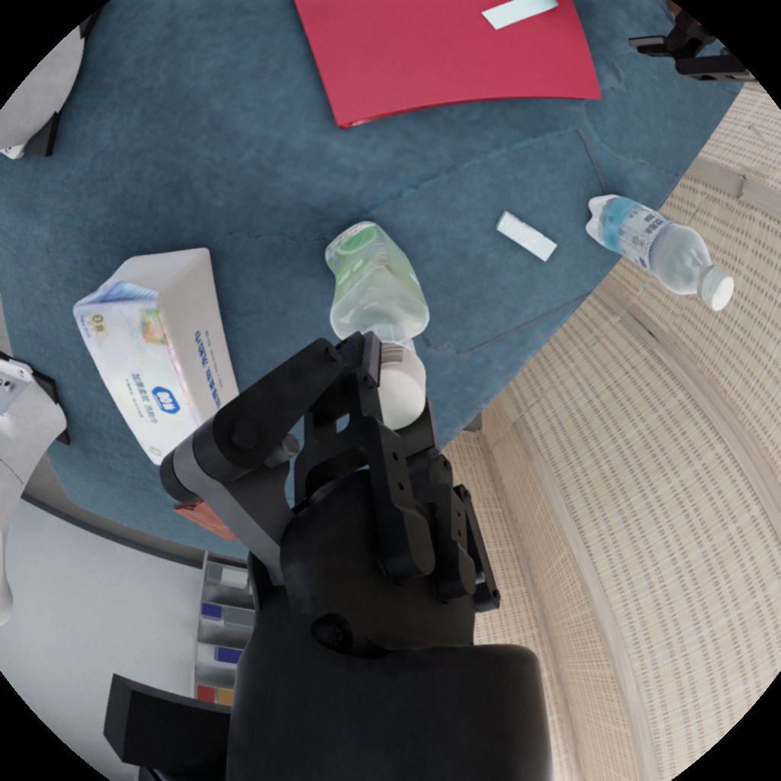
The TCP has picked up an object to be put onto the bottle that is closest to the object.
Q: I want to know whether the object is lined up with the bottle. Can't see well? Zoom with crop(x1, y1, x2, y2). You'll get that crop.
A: crop(330, 320, 460, 450)
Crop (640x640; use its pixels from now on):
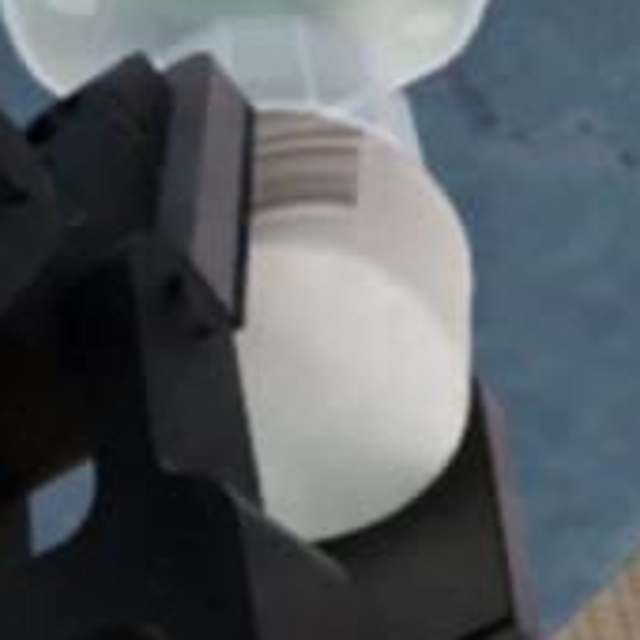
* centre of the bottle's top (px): (274, 229)
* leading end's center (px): (278, 275)
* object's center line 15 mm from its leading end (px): (266, 370)
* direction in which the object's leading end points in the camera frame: [0.07, -0.62, 0.78]
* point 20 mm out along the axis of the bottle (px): (291, 361)
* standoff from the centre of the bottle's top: 7.0 mm
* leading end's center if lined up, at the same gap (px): (280, 273)
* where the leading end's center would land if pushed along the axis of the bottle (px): (273, 232)

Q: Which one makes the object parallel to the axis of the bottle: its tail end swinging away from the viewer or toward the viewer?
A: away

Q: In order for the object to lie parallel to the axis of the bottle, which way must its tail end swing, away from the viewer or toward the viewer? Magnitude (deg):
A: 5° away

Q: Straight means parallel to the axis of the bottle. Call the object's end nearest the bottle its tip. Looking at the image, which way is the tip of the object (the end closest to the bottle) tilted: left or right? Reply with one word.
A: right

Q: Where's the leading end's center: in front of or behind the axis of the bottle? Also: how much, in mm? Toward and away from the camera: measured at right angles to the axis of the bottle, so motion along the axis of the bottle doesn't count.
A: 0.3 mm behind
